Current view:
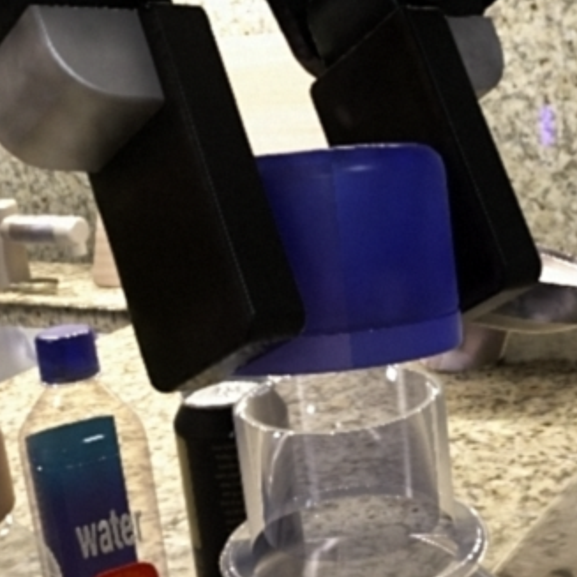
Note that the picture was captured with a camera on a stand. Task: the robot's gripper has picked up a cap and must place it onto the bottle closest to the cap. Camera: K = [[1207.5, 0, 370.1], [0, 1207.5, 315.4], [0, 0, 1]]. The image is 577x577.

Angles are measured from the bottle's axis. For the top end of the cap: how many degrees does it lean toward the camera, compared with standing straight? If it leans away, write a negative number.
-10°
